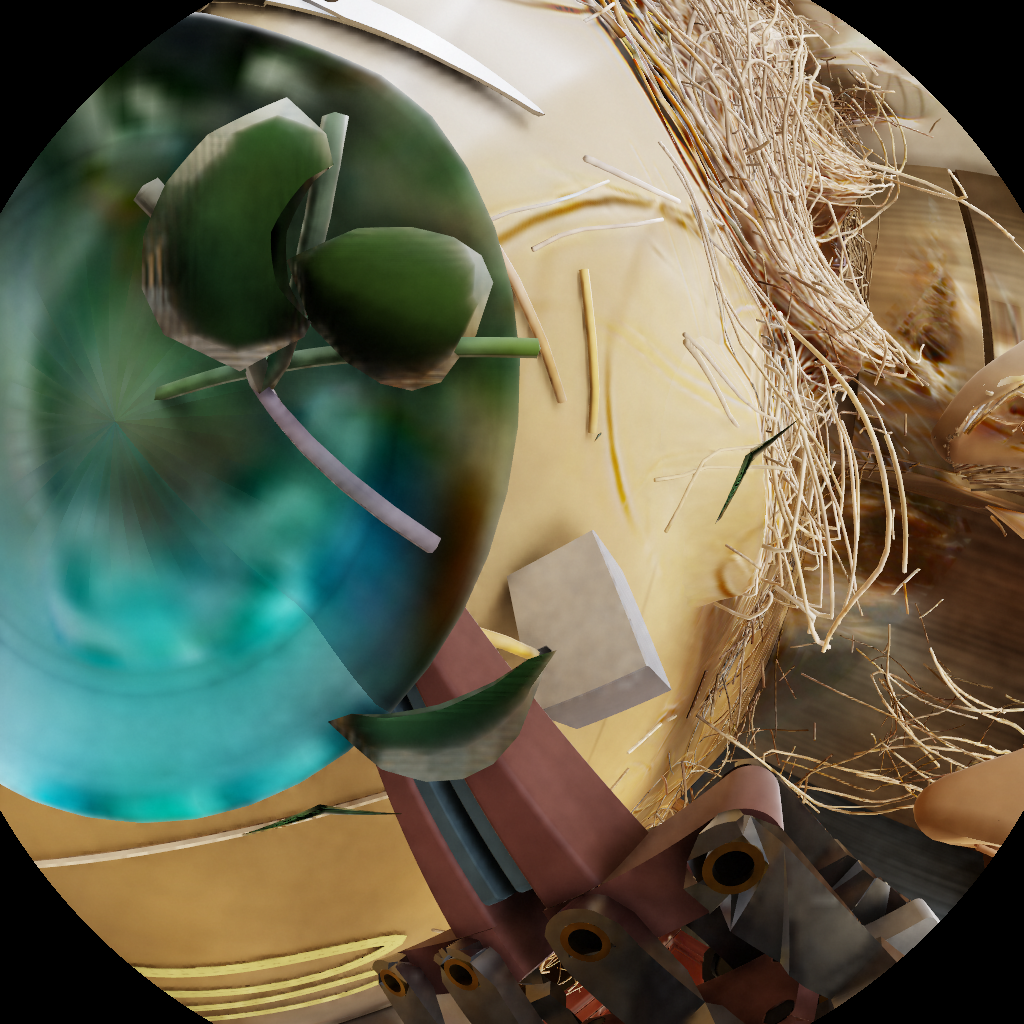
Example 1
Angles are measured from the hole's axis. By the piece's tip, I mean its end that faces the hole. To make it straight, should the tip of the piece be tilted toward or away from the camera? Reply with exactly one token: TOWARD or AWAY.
AWAY
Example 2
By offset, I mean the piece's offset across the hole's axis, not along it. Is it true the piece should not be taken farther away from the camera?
Yes
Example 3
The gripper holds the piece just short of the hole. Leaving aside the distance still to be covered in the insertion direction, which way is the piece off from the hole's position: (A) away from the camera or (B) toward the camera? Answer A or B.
A
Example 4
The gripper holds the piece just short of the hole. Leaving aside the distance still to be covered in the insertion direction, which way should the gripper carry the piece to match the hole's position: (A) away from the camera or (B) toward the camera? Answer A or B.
B
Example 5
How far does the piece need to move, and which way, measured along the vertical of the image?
1.6 mm toward the top
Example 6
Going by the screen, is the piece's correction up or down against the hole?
The correction is up on the screen.
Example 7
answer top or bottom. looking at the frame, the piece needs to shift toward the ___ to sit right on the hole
top
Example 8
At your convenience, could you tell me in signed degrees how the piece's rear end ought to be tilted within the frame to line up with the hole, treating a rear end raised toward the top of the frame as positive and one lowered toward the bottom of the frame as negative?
+7°
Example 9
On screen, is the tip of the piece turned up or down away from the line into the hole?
up
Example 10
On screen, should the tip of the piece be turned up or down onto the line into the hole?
down
